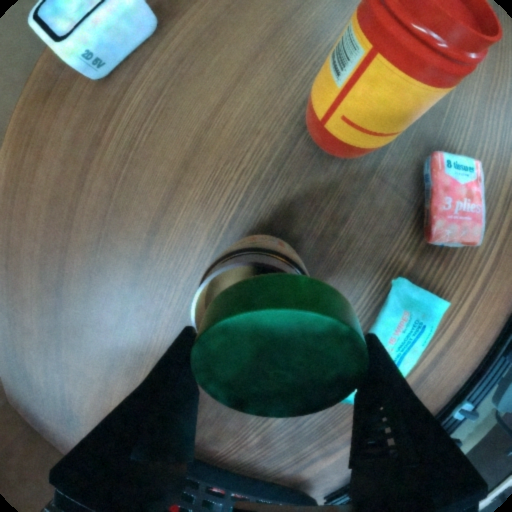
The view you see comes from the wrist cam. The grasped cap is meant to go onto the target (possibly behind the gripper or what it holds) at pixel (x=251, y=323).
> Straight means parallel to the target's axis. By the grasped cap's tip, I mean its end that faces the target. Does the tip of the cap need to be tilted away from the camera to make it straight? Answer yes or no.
yes

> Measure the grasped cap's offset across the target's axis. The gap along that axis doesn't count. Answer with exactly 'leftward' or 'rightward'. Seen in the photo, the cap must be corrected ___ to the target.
leftward

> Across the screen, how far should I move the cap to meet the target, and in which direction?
13 mm to the left

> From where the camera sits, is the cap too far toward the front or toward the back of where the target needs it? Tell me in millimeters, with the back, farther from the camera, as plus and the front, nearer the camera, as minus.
+2 mm

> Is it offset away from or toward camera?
Away
